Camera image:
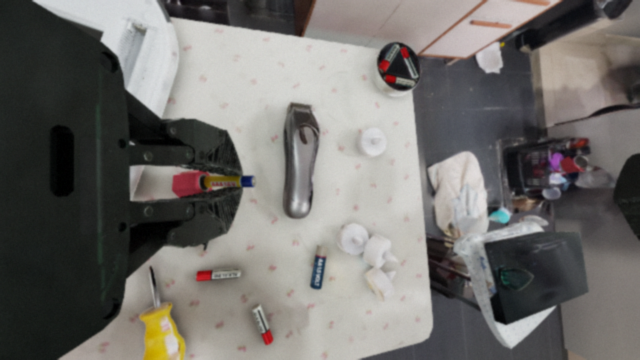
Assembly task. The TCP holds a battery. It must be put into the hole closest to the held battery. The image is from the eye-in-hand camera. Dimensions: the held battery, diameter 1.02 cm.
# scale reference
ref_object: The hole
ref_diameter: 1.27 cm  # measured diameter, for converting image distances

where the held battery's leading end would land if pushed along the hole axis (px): (205, 181)
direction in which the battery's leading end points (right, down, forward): [-0.98, 0.01, 0.18]
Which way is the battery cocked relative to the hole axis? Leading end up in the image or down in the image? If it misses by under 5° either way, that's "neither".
up
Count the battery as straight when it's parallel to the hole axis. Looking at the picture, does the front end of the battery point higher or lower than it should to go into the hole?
higher
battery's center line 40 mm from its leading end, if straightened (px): (250, 176)
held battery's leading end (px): (207, 181)
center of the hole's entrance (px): (204, 182)
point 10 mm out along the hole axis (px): (215, 181)
